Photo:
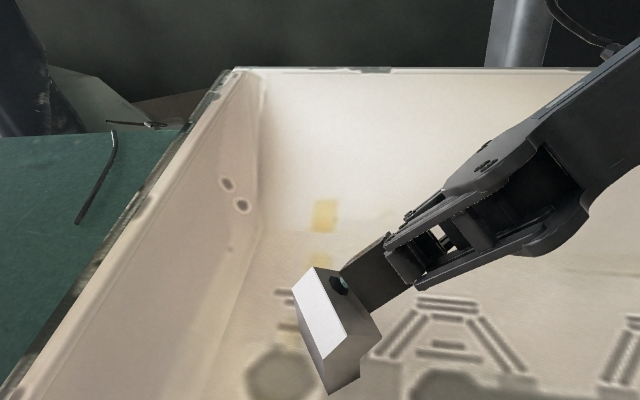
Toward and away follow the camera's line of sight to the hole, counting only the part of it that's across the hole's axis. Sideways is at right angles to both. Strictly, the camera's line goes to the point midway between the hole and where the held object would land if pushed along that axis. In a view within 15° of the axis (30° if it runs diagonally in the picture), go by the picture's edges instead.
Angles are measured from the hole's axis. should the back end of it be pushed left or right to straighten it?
left
